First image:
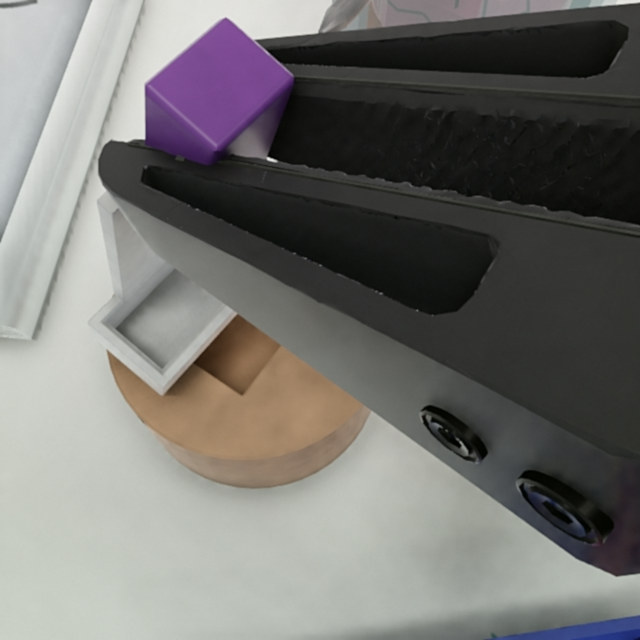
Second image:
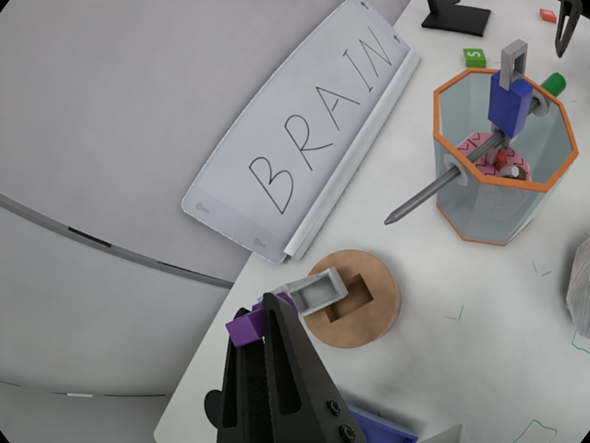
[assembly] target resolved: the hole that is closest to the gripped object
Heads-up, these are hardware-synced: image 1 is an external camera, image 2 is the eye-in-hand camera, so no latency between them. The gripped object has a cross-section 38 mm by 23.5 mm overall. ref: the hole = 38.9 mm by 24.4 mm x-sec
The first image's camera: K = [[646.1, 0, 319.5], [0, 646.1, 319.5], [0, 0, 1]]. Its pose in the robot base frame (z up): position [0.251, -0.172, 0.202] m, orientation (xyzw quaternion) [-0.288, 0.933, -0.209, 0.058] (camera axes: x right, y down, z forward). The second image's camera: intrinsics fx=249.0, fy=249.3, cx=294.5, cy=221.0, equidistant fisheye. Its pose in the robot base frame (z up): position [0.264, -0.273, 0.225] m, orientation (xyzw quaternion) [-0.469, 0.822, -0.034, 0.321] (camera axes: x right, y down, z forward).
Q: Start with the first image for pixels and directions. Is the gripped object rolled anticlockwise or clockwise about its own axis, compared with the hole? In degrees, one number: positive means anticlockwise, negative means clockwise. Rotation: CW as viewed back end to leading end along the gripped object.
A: -3
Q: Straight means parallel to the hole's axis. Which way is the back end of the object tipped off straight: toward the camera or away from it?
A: The back end is tipped toward the camera.
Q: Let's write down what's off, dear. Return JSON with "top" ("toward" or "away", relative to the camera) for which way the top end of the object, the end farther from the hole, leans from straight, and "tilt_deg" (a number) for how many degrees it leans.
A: {"top": "toward", "tilt_deg": 15}
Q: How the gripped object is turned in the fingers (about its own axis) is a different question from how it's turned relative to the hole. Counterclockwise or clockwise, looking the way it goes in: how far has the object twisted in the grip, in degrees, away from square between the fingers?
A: clockwise, 5 degrees
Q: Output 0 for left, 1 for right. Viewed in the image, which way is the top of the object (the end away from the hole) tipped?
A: 1
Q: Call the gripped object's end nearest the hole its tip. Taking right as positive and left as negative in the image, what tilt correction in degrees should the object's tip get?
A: 9°
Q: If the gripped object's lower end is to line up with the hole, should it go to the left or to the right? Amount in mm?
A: 17.6 mm right
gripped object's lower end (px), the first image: (178,312)
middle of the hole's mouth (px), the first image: (249,317)
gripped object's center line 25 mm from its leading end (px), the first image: (183,286)
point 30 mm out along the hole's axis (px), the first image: (238,263)
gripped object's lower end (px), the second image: (320,290)
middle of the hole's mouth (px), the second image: (345,298)
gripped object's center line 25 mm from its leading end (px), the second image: (309,296)
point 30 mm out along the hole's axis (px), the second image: (330,294)
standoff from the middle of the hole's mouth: 9.6 mm
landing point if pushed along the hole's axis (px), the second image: (325,292)
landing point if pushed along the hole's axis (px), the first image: (185,327)
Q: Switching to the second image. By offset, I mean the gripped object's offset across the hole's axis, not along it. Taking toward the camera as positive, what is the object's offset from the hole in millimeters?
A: -17.8 mm
